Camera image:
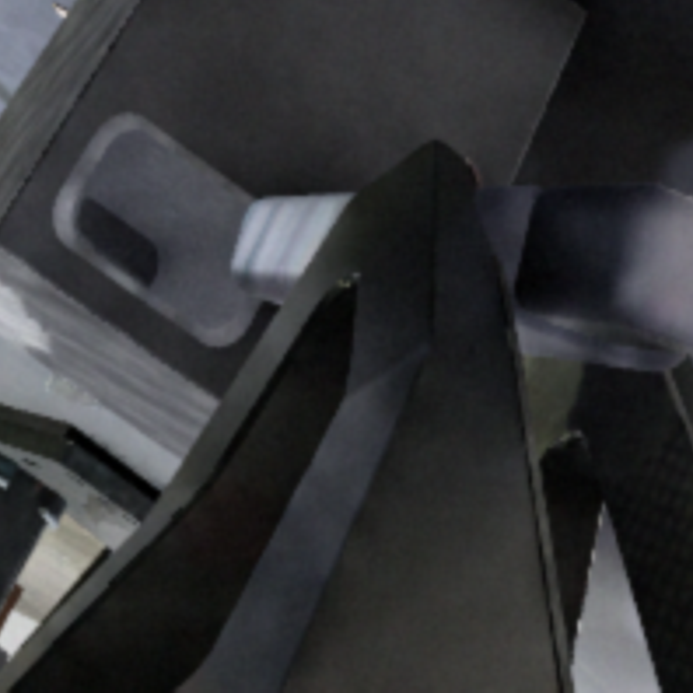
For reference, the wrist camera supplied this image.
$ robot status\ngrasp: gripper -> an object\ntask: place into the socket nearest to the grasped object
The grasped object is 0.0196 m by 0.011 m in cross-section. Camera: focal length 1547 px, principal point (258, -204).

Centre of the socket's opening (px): (173, 228)
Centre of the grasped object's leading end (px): (305, 264)
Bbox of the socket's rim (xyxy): [58, 117, 280, 342]
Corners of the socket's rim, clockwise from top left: (125, 117), (280, 230), (221, 342), (58, 226)
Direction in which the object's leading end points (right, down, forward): [-0.37, 0.25, 0.89]
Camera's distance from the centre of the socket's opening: 18.6 cm
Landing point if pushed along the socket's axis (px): (291, 266)
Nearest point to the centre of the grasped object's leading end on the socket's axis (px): (185, 225)
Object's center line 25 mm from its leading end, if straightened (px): (416, 246)
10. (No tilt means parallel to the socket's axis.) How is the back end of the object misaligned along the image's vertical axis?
Tilted down
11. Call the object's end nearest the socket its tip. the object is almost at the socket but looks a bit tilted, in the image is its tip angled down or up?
its tip is angled up.
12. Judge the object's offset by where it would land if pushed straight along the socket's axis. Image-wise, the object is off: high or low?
Low
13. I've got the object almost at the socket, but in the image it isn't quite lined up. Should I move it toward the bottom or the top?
top
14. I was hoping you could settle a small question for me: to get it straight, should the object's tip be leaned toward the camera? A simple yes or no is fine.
Yes
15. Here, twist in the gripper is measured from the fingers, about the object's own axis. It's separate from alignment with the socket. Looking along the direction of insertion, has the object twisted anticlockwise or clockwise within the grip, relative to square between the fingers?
anticlockwise
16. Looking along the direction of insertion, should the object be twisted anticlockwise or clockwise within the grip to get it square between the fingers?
clockwise
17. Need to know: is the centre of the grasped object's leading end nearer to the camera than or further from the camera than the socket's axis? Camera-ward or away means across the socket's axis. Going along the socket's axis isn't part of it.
Further
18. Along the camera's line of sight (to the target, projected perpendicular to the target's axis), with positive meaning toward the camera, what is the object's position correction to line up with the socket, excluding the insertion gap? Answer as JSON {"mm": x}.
{"mm": 14.2}
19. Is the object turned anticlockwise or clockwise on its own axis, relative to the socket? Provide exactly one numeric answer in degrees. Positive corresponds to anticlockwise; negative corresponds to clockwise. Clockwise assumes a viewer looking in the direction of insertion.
15
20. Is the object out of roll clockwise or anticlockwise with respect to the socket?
Anticlockwise
